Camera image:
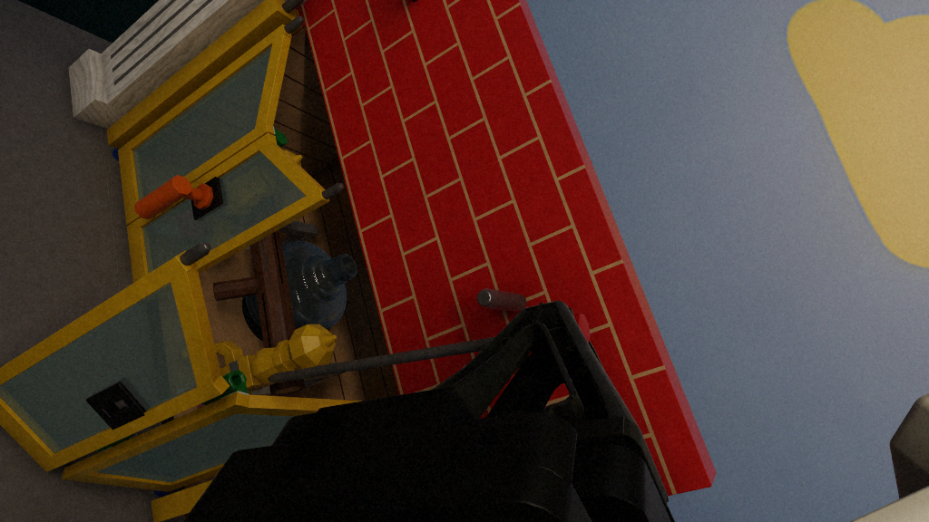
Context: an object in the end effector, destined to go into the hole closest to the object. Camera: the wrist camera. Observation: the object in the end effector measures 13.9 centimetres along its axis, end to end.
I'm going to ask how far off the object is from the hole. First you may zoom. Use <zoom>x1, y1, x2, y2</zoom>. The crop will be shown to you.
<zoom>220, 350, 340, 470</zoom>
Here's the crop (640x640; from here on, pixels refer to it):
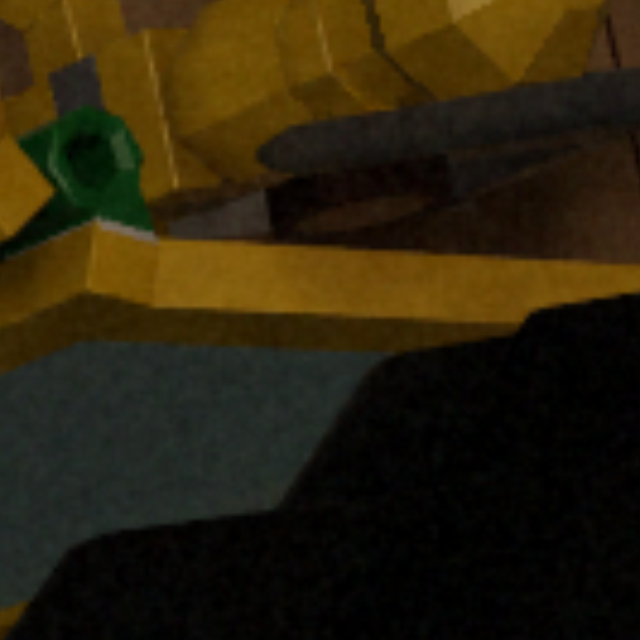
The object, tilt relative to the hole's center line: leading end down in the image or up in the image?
Up
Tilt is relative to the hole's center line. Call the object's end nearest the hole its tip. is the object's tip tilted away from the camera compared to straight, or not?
yes
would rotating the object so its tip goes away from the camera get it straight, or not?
no
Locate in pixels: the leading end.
(262, 155)
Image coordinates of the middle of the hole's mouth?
(98, 158)
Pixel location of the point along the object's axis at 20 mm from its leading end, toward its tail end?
(443, 126)
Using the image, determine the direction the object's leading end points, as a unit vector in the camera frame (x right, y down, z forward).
[-0.86, 0.21, 0.47]
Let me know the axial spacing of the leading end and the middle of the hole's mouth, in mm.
16
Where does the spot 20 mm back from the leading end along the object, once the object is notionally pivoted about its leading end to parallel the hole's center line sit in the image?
(443, 78)
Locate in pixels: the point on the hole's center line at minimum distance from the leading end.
(231, 100)
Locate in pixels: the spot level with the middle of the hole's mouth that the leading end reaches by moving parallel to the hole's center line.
(129, 212)
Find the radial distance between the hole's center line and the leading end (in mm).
5
